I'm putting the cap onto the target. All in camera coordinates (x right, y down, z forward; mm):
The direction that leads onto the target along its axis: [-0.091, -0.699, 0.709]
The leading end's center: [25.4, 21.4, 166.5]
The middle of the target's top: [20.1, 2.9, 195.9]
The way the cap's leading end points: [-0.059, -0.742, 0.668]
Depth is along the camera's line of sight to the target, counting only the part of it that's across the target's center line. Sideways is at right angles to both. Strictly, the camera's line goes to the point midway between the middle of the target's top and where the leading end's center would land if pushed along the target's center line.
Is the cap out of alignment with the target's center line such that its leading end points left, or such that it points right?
Right
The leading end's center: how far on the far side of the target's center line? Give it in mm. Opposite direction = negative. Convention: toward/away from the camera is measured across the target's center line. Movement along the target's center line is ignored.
-6.7
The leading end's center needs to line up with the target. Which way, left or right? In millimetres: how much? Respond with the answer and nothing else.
4.0 mm left
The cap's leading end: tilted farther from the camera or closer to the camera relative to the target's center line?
Closer
